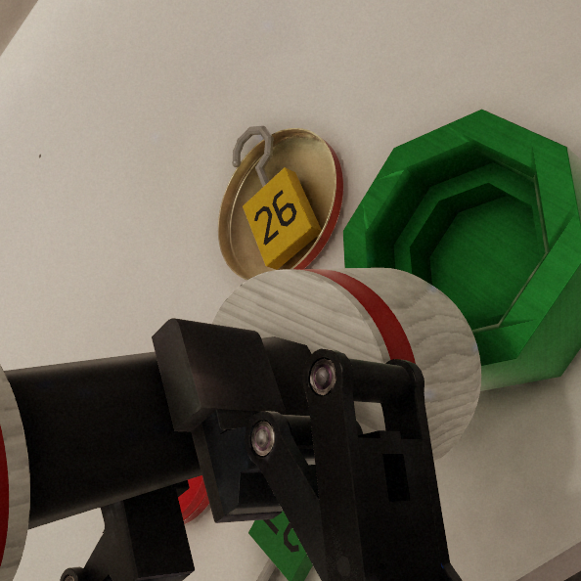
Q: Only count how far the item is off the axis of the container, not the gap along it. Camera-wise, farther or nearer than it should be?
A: Nearer
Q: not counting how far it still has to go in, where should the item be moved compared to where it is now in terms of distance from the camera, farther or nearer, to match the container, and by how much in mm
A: farther, 12.0 mm
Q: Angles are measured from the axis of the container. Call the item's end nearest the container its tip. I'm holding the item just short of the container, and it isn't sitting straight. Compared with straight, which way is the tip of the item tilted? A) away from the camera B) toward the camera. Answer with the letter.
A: A
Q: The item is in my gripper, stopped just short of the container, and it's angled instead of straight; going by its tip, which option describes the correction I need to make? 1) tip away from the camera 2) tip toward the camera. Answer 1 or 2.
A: 2
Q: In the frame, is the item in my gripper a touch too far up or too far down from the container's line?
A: down
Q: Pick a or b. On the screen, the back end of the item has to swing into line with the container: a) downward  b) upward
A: b
